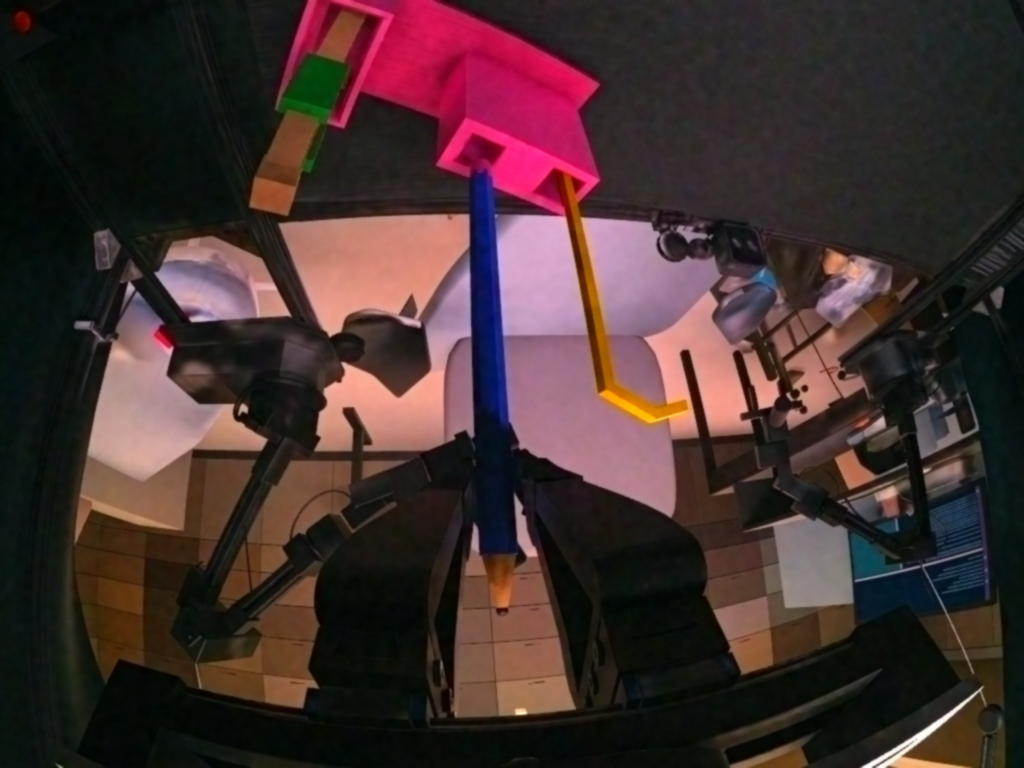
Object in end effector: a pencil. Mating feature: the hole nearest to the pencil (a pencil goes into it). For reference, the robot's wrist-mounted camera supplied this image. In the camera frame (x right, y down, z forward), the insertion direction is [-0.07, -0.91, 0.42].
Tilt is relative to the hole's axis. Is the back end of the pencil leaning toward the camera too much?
Yes
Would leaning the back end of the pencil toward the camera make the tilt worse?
Yes
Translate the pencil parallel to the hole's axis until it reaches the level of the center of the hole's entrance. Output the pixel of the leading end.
(480, 156)
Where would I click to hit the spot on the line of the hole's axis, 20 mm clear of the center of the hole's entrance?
(480, 177)
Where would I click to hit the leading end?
(480, 165)
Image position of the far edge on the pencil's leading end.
(480, 173)
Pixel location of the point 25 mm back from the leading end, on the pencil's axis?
(481, 194)
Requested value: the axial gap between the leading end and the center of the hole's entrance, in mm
7.8
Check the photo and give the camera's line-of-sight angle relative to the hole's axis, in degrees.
36.4
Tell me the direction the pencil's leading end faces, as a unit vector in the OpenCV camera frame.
[-0.07, -0.88, 0.48]
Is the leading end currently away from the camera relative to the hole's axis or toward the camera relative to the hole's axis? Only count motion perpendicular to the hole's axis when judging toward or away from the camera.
away
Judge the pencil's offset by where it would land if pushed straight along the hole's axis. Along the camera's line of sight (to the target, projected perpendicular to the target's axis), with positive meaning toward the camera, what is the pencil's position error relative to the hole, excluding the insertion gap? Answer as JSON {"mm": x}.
{"mm": -1.9}
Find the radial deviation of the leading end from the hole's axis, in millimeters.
1.9
